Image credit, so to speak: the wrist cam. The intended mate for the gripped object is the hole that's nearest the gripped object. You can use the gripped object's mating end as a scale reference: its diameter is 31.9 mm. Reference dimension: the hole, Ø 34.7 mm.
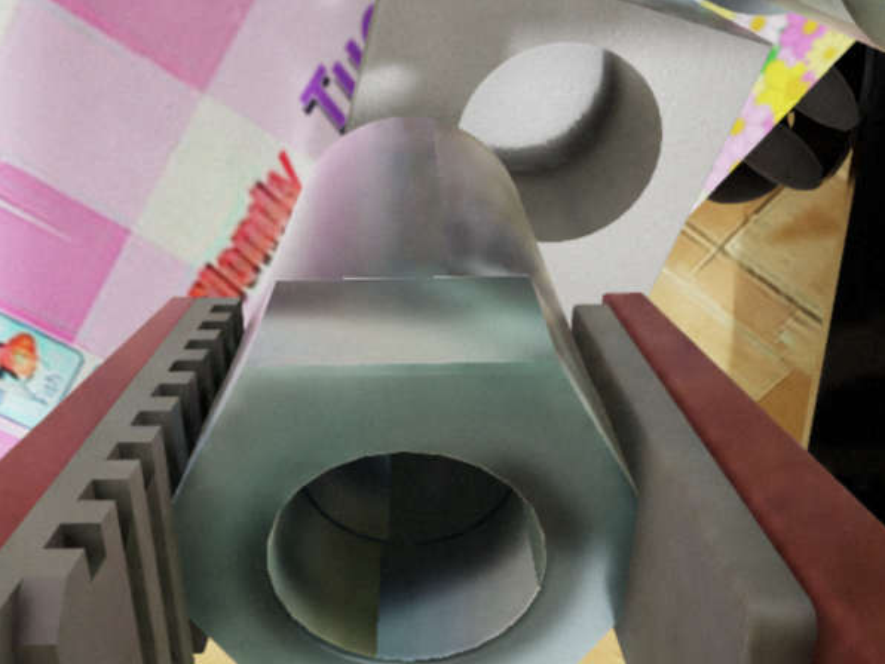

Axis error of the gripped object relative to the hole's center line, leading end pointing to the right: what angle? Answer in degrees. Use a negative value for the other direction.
-1

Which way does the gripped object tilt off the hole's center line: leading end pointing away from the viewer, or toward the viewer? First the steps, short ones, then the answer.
If it were straight, the gripped object would be seen about 25° from end-on
It's seen about 21° from end-on
Its rear end leans 25 - 21 = 4° toward the viewer, so its leading end points away from the viewer
Final answer: Away

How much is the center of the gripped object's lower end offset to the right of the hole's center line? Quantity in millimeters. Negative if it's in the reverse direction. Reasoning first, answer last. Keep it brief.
Leading end at (409, 230), hole at (558, 149)
Gap along the axis ≈ 26.7 mm
Pushed straight in, it lands at (410, 164)
Its miss has a component of 147.4 px to the left
Scale that way ≈ 5.93 px/mm
Offset = 147.4 / 5.93 = 24.9 mm
Final answer: -24.9
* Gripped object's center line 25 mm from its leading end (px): (408, 309)
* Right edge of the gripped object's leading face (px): (520, 203)
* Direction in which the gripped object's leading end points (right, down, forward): [-0.01, -0.46, 0.89]
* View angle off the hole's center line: 21 degrees
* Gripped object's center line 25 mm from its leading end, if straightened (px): (406, 321)
